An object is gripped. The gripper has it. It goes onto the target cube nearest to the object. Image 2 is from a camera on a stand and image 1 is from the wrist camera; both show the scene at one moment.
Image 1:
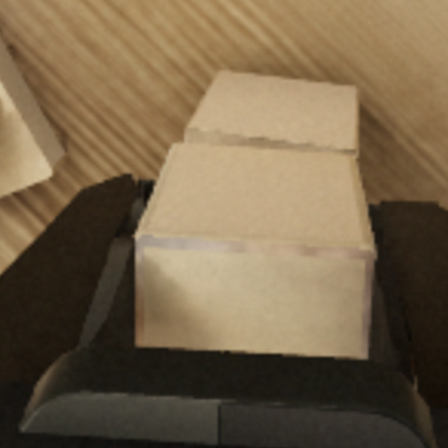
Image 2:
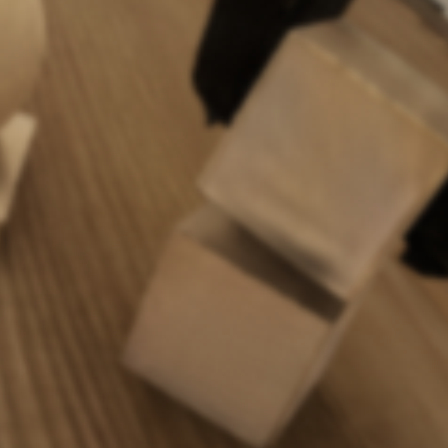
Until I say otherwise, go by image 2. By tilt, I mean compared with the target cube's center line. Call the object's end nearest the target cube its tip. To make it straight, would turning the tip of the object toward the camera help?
No

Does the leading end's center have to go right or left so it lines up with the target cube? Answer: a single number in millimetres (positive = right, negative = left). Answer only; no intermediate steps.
-0.2

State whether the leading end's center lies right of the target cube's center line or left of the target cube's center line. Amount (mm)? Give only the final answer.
Right, 0.2 mm

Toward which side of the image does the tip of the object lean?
Left

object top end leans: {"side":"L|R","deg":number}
{"side":"R","deg":6.3}

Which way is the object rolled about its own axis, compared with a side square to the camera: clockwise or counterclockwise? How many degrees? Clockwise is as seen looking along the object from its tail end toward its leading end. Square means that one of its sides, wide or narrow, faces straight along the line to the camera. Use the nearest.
Clockwise, 7.0 degrees

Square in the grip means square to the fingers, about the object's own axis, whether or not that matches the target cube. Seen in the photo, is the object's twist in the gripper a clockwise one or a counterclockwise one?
It's a clockwise twist.

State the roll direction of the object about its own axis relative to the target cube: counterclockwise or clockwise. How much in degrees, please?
Counterclockwise, 1.0 degrees

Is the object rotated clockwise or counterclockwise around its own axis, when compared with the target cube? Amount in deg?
Counterclockwise, 1.0 degrees

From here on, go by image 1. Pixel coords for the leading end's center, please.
[260, 232]

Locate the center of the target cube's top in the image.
[263, 213]

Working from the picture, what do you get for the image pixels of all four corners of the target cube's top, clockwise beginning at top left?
[183, 127], [358, 149], [342, 297], [176, 271]

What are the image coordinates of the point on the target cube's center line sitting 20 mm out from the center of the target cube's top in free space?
[245, 286]

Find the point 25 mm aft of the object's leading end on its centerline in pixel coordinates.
[253, 330]

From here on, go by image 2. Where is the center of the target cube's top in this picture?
[285, 243]

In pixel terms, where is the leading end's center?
[298, 218]

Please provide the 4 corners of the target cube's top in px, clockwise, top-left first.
[171, 225], [247, 175], [385, 259], [334, 326]

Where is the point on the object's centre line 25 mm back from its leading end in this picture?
[382, 95]

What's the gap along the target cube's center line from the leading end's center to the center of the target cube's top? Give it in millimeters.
5.4 mm

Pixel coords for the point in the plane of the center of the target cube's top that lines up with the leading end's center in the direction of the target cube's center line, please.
[285, 244]

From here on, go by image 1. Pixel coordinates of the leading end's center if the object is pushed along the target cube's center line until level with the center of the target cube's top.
[265, 215]

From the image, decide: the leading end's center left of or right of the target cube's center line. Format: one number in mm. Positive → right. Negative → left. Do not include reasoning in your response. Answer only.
0.3

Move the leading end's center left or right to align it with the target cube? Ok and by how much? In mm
Left, 0.3 mm
